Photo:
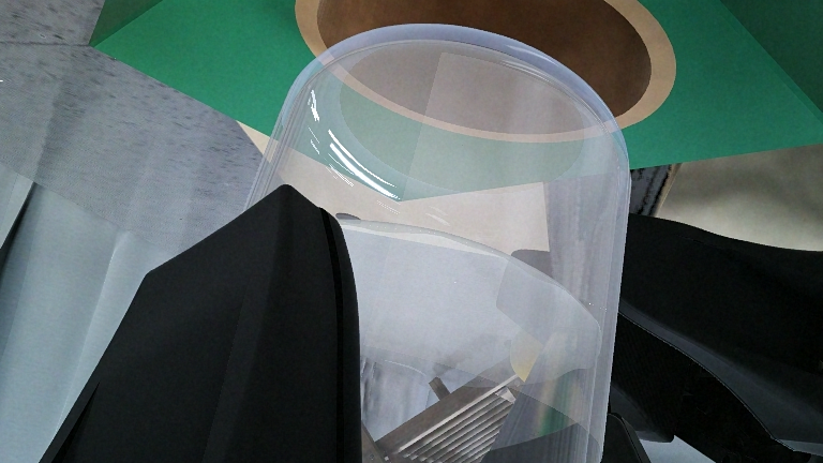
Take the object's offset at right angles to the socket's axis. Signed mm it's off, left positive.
0.7 mm
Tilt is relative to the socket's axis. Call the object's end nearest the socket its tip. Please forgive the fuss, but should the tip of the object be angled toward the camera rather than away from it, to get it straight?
Yes
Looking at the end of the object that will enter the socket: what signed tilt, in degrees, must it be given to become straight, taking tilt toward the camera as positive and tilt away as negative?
11°
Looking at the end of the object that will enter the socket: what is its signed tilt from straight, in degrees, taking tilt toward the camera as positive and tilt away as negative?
-11°
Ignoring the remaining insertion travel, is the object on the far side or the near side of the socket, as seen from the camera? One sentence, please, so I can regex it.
It is on the near side.
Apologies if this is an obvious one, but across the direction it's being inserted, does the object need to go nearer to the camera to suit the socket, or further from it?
further
